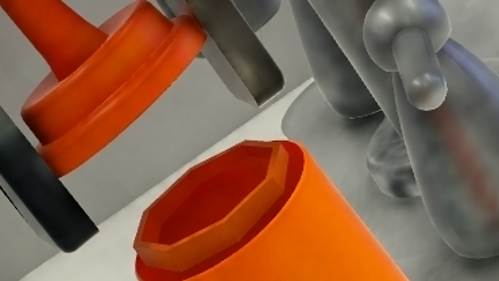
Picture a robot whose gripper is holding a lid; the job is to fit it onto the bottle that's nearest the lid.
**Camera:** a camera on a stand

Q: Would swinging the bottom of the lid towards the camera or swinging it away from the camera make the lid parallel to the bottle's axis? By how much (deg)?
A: Away, 11.4 degrees
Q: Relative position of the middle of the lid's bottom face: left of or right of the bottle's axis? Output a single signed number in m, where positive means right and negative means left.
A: -0.002
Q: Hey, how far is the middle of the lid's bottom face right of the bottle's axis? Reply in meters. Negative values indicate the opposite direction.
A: -0.002
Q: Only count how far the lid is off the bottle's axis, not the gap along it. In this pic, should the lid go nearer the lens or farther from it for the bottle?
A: Nearer
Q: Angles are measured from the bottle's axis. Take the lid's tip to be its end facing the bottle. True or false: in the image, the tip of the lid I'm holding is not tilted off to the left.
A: True
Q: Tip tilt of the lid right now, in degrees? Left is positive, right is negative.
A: -6.0°
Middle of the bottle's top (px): (205, 195)
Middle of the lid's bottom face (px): (130, 109)
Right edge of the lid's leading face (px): (211, 38)
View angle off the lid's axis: 82.8 degrees
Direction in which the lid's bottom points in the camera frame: [0.65, 0.74, 0.19]
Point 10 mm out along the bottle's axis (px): (172, 147)
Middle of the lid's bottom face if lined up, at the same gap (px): (144, 107)
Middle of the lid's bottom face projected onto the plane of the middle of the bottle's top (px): (191, 196)
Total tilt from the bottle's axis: 12.9 degrees
